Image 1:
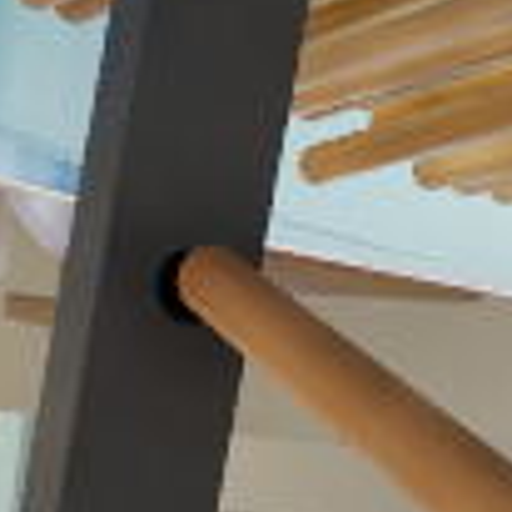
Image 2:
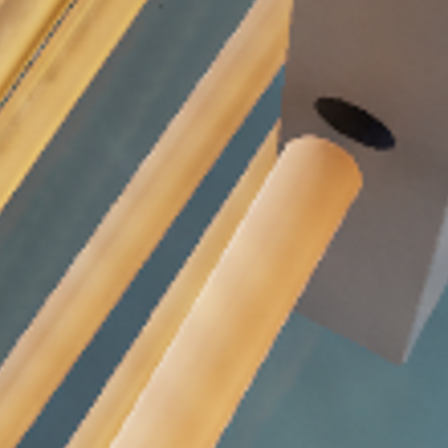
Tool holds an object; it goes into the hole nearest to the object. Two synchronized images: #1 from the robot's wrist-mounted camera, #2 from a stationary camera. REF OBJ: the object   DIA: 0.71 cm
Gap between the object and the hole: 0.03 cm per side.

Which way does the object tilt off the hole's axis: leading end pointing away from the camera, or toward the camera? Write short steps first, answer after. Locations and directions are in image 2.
If it were straight, the object would be seen about 70° from end-on
It's seen about 57° from end-on
Its tail end leans 70 - 57 = 13° toward the camera, so its leading end points away from the camera
Answer: away
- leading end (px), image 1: (210,279)
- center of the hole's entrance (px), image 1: (192,286)
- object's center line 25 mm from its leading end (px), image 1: (268,325)
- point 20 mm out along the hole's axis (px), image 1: (250,276)
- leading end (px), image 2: (325,162)
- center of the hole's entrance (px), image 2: (355,123)
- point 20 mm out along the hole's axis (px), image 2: (243,321)
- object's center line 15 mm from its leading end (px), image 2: (249,295)
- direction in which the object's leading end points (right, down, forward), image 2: [0.44, -0.69, 0.57]
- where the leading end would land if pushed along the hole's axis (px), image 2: (348,123)
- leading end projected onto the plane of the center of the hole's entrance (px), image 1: (199,281)
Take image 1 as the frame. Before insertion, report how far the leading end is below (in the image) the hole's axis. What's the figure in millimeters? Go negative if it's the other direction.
-0.4
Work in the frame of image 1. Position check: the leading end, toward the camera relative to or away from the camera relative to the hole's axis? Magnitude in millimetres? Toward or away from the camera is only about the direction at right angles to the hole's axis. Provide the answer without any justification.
away, 0.8 mm
